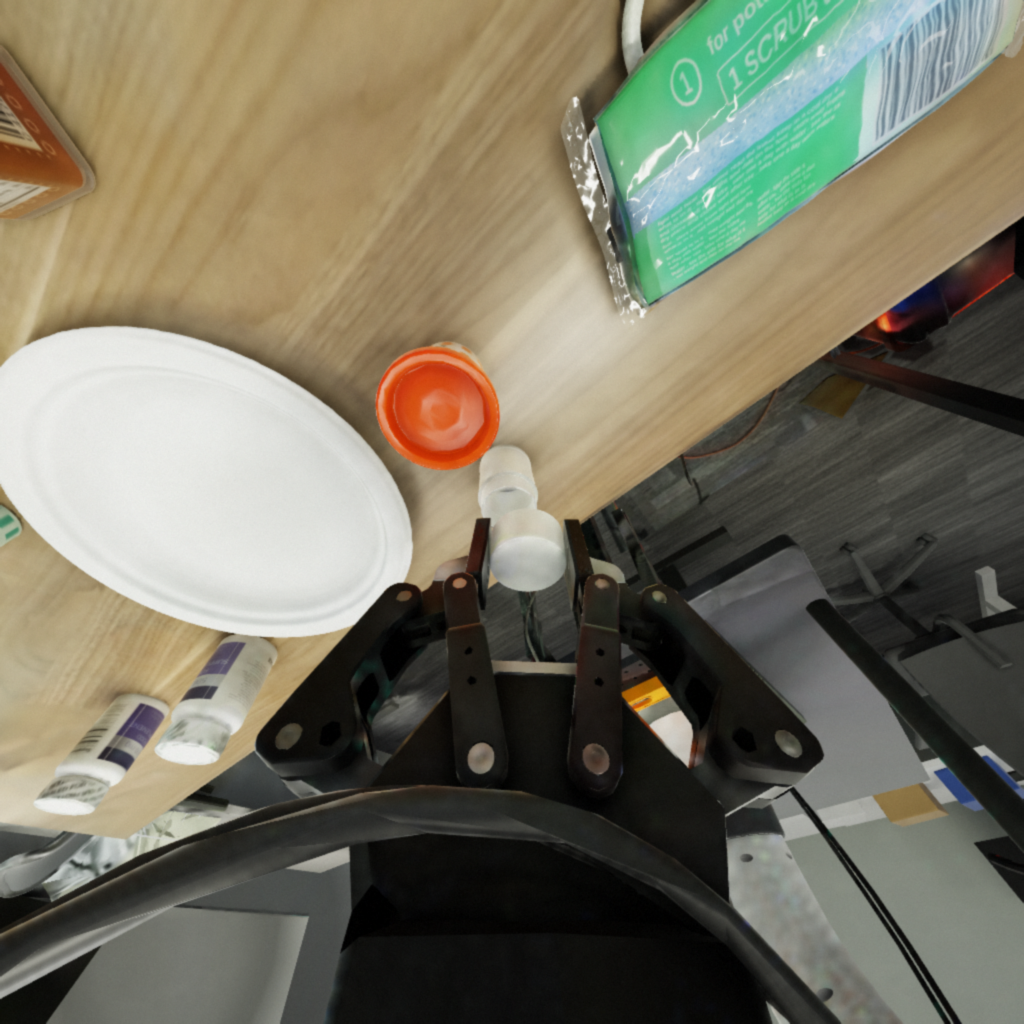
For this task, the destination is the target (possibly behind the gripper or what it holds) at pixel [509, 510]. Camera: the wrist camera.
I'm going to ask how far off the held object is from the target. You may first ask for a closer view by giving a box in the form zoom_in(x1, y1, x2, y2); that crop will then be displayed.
zoom_in(450, 490, 590, 630)
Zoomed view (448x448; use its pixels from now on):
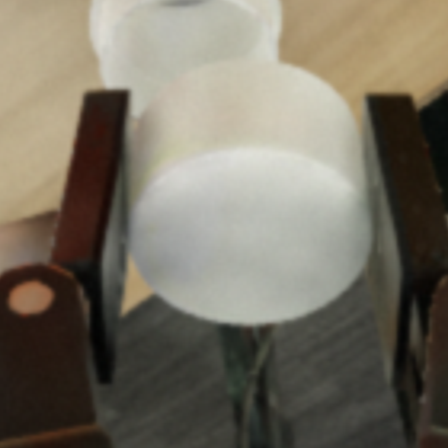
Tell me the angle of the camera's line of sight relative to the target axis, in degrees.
35°
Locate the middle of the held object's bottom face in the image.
[246, 148]
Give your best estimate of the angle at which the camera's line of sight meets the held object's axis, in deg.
41°
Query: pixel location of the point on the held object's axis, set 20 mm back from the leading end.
[249, 248]
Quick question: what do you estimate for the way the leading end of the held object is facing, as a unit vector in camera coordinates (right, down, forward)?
[0.01, -0.60, 0.80]
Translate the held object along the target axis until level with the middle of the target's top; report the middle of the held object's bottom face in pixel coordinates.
[232, 46]
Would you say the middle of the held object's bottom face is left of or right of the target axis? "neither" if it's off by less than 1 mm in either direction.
right
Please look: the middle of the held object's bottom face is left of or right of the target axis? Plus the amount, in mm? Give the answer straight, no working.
right, 7 mm
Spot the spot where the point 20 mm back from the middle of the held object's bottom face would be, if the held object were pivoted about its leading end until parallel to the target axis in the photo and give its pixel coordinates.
[259, 246]
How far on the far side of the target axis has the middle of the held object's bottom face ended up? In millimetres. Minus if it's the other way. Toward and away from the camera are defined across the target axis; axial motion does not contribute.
-3
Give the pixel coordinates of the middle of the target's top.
[189, 64]
